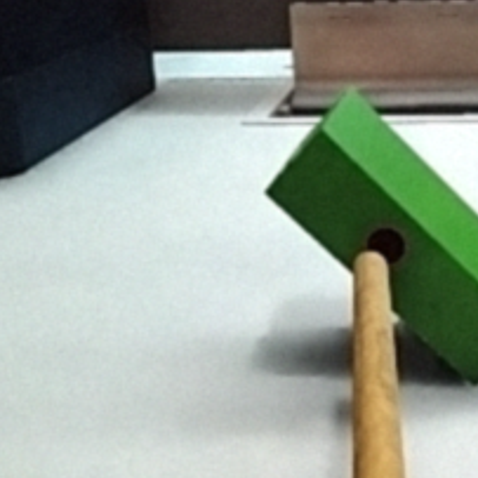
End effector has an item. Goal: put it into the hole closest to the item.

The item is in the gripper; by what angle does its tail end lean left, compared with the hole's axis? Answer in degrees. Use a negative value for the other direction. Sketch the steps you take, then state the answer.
Leading end at [370, 265]
50 mm back along its center line: [374, 361]
If it were straight, that would be at [341, 360]
The difference has a component of 31.9 px right
At about 5.33 px/mm, that's 31.9 / 5.33 = 6.0 mm
Its tail end leans asin(6.0 / 50) = 7° that way, so its leading end points left
Final answer: -7
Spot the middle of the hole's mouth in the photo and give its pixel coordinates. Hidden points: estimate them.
[385, 246]
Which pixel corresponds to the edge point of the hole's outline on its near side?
[391, 228]
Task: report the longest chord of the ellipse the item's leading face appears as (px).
34 px
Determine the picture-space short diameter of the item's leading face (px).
32 px
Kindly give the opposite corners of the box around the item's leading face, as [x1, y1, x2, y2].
[353, 249, 387, 281]
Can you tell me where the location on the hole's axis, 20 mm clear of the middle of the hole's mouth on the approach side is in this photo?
[377, 275]
